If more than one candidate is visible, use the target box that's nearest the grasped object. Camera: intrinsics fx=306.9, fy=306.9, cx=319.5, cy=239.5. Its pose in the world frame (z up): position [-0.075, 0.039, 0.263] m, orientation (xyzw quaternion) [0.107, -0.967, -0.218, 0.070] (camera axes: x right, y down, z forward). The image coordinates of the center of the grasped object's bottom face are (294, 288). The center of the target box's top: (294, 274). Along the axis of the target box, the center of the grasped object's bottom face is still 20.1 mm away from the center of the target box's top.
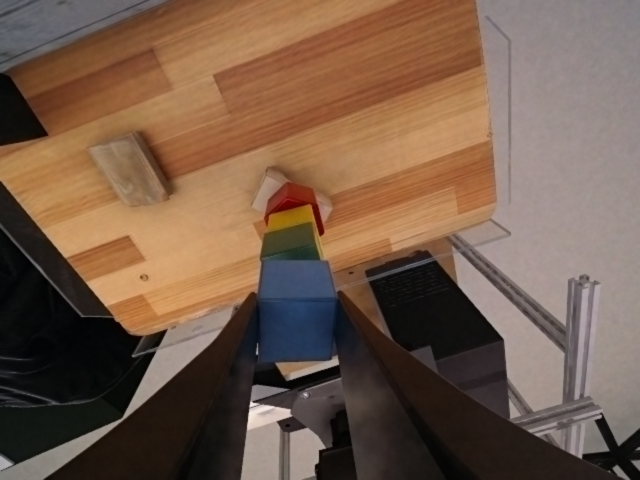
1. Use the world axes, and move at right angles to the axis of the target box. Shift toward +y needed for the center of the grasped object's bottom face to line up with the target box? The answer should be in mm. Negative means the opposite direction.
5.0
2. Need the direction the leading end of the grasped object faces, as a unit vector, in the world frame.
[0.02, -0.01, -1.00]
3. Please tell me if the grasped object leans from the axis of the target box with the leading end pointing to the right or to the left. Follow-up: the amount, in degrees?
Left, 1°
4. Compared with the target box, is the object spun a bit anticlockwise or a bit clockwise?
clockwise
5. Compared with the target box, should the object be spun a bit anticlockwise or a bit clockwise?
anticlockwise
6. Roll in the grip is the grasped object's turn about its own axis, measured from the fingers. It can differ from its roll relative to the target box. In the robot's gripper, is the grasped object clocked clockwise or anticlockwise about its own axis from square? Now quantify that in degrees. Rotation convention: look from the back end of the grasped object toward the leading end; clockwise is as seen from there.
Clockwise, 1°
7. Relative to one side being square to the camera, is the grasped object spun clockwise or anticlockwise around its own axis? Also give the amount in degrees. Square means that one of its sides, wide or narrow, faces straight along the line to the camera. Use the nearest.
Clockwise, 4°
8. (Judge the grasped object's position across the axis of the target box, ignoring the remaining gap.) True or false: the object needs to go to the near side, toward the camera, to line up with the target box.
False
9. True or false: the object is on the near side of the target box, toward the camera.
True
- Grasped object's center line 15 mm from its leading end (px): (295, 310)
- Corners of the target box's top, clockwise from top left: (258, 257), (315, 243), (328, 289), (275, 302)
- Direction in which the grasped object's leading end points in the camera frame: [-0.10, -0.45, 0.89]
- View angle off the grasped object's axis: 36°
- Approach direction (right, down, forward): [-0.09, -0.44, 0.89]
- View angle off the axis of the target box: 32°
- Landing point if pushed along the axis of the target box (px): (294, 265)
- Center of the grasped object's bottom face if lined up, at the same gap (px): (295, 298)
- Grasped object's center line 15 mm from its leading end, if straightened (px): (295, 310)
